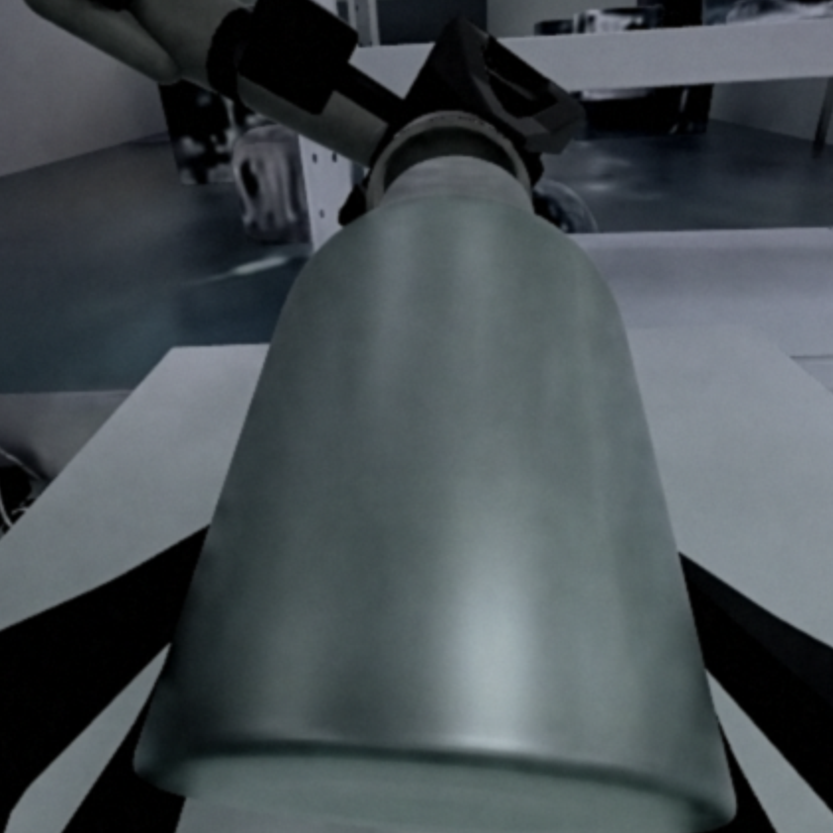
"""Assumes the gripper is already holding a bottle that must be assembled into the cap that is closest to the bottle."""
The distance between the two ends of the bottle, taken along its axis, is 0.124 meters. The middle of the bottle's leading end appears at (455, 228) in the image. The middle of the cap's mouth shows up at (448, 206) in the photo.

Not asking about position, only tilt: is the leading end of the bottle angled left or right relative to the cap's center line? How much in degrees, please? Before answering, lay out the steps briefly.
Leading end at (455, 228)
50 mm back along its center line: (448, 368)
If it were straight, that would be at (454, 296)
The difference has a component of 4.2 px left
At about 4.98 px/mm, that's 4.2 / 4.98 = 0.8 mm
Its tail end leans asin(0.8 / 50) = 1° that way, so its leading end points right
Answer: right, 1°
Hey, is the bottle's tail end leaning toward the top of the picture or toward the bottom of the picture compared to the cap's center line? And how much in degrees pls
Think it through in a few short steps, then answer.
Leading end at (455, 228)
50 mm back along its center line: (448, 368)
If it were straight, that would be at (454, 296)
The difference has a component of 77.7 px toward the bottom of the picture
At about 4.52 px/mm, that's 77.7 / 4.52 = 17.2 mm
Its tail end leans asin(17.2 / 50) = 20° that way, so its leading end points toward the top of the picture
Answer: down, 20°
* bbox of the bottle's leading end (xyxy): [377, 155, 535, 288]
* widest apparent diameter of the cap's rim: 154 px
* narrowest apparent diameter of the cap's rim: 151 px
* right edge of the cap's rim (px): (525, 207)
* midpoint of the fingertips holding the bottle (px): (438, 546)
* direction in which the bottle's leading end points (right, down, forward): [0.06, -0.73, 0.68]
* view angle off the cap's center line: 13°
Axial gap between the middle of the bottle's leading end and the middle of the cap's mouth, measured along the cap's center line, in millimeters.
Unclear from nearly end-on: roughly 14 to 34 mm. A side view would settle it.
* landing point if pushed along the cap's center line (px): (455, 205)
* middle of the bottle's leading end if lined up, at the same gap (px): (447, 230)
